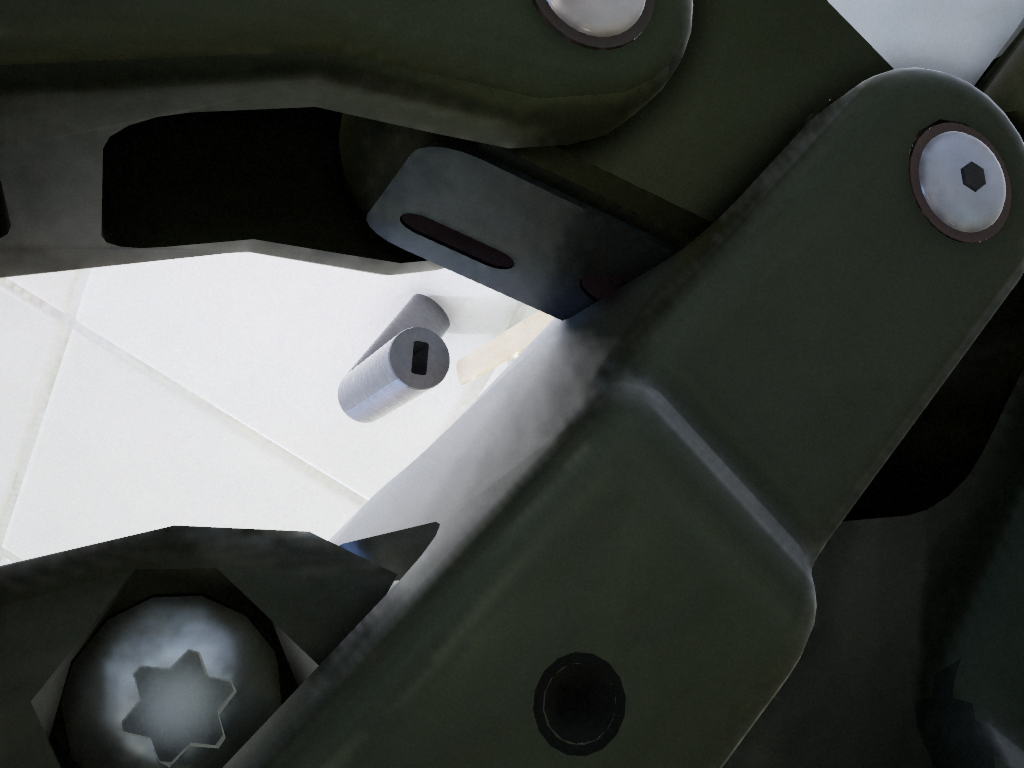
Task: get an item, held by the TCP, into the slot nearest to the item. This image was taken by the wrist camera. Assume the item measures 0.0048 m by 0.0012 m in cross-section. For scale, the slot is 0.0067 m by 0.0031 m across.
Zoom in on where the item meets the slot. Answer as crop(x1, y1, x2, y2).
crop(400, 280, 570, 450)
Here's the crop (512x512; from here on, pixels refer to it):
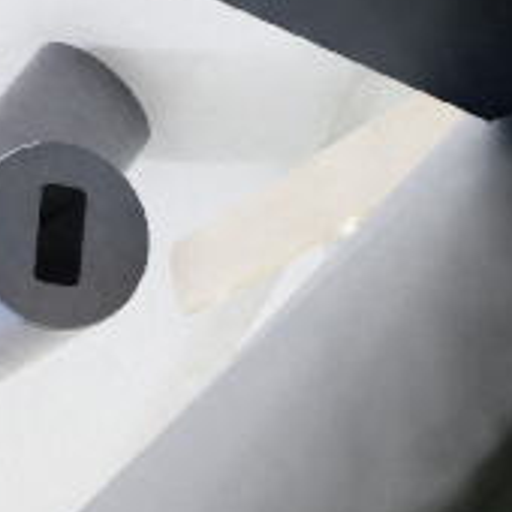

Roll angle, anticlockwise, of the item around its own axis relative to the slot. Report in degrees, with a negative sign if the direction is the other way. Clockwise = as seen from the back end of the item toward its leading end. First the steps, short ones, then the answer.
Across its leading end, its midline runs from (176, 245) to (185, 316)
Matched to the slot, that would run from (184, 245) to (177, 316)
So it's rolled about 13° anticlockwise
Final answer: +13

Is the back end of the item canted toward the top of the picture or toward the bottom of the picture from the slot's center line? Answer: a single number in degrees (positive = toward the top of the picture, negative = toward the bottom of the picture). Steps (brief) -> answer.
Leading end at (181, 280)
30 mm back along its center line: (341, 185)
If it were straight, that would be at (367, 172)
The difference has a component of 15.7 px toward the bottom of the picture
At about 17.02 px/mm, that's 15.7 / 17.02 = 0.9 mm
Its back end leans asin(0.9 / 30) = 2° that way, so its leading end points toward the top of the picture
Final answer: -2

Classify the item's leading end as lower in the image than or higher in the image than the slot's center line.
Lower

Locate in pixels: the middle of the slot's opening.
(60, 234)

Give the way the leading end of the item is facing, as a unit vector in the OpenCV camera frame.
[-0.35, 0.17, 0.92]

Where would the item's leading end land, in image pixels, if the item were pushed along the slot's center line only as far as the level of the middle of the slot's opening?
(167, 288)
